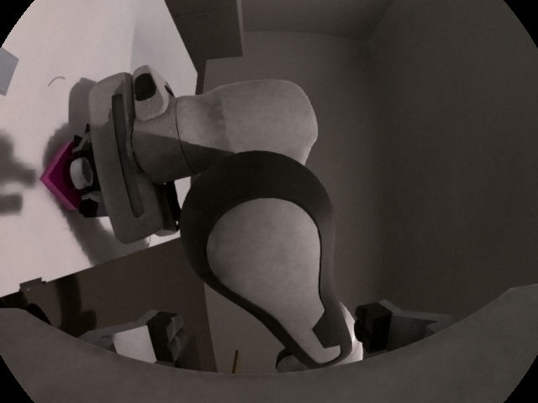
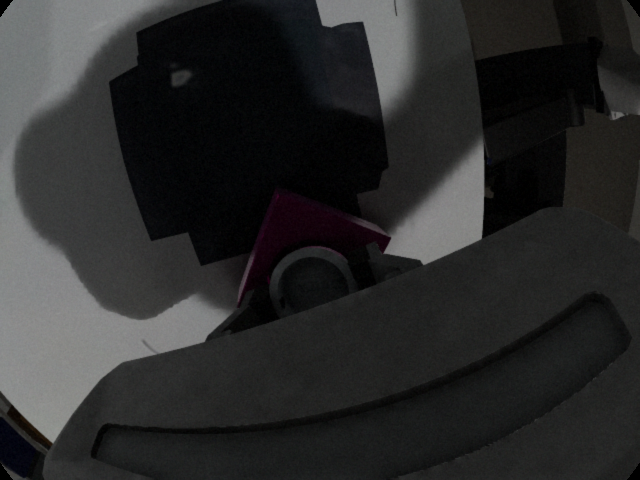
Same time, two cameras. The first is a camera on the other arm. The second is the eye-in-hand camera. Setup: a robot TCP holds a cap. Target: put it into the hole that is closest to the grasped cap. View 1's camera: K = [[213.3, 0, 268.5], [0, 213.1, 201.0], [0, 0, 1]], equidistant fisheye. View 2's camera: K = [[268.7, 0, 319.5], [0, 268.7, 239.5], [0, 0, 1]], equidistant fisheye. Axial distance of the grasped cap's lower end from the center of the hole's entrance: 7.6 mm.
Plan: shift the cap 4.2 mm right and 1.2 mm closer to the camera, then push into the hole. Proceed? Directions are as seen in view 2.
Not yet. That move goes the wrong way. Tilt the cap's rear end 13° right and 24° farther from the camera, pivoting on its leading end. Shift the cap 4.2 mm left and 1.2 mm closer to the camera. Then guide it straight in.
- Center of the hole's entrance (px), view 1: (73, 173)
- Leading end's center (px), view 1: (75, 175)
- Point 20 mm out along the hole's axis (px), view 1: (81, 171)
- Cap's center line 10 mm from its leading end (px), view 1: (81, 173)
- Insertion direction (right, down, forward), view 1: [-1.00, 0.03, -0.03]
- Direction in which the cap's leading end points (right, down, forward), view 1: [-0.87, 0.27, -0.41]
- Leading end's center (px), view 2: (319, 284)
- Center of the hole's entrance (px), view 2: (308, 277)
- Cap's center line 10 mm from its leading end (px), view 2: (315, 288)
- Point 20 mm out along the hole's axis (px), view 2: (314, 298)
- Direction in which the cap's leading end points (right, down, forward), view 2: [0.15, -0.05, 0.99]
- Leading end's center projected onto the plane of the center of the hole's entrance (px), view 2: (316, 277)
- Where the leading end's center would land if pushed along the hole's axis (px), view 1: (72, 176)

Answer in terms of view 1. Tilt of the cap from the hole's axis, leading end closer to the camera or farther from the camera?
Closer
